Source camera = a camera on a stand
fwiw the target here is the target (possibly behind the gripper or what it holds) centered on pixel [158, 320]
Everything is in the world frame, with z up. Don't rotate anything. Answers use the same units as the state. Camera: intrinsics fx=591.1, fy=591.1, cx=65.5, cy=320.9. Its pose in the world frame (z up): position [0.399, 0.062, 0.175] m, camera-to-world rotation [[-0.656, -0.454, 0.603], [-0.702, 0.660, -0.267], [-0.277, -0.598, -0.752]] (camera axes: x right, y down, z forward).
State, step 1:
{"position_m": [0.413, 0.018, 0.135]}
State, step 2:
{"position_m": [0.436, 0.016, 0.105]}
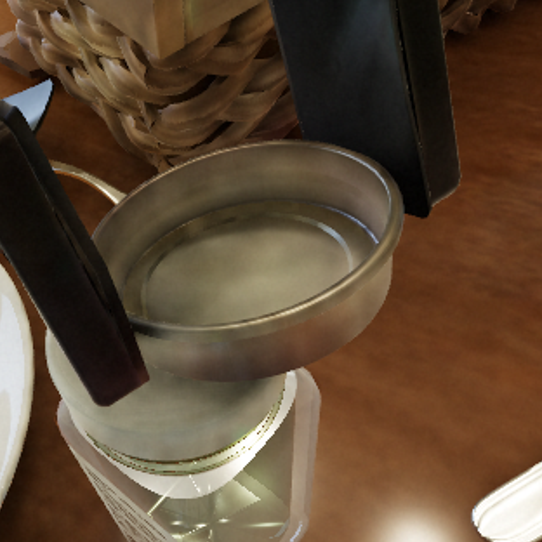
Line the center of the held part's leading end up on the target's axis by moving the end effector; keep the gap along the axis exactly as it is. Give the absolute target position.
[0.445, 0.026, 0.105]
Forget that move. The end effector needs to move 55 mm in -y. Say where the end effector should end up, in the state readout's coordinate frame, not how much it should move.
[0.436, -0.039, 0.105]
